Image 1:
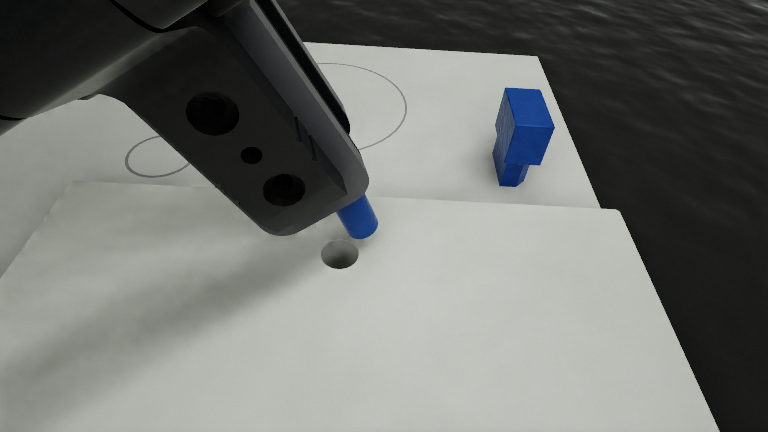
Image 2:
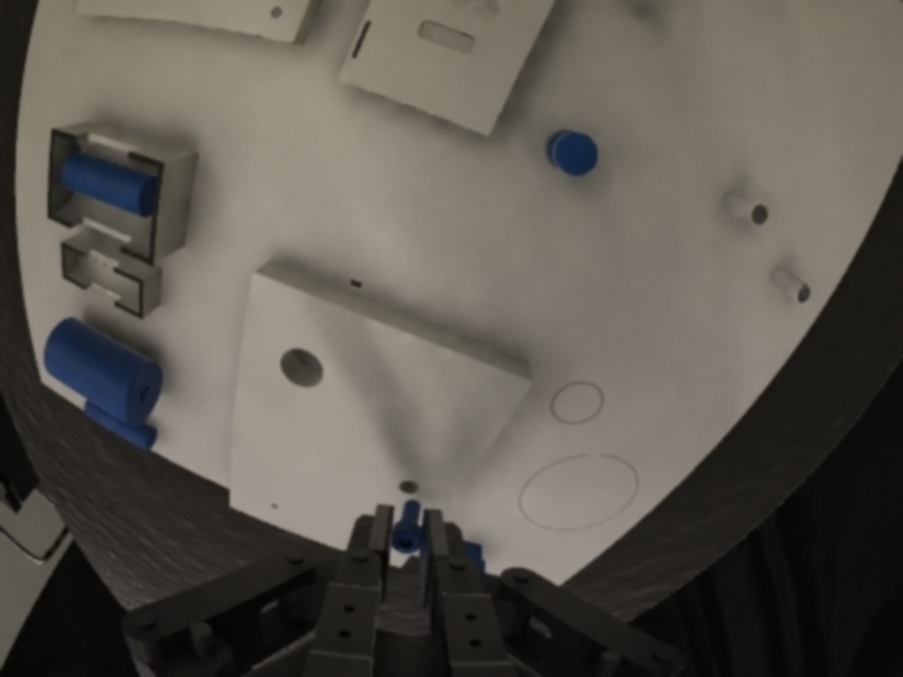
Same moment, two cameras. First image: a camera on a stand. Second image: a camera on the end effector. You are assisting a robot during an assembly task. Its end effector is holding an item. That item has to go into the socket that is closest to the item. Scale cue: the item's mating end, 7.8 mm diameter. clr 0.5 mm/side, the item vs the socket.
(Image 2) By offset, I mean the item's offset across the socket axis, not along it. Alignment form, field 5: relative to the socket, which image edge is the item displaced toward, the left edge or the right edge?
Right edge
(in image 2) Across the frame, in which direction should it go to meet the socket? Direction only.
left
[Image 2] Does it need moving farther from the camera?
No.
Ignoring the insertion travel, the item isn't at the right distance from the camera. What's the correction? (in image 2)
Bring it closer to the camera.
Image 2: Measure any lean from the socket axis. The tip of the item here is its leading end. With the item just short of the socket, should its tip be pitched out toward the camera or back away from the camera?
Out toward the camera
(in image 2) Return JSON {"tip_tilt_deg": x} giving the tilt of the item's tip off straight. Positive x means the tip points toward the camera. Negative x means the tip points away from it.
{"tip_tilt_deg": -20}
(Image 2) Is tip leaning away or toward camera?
away
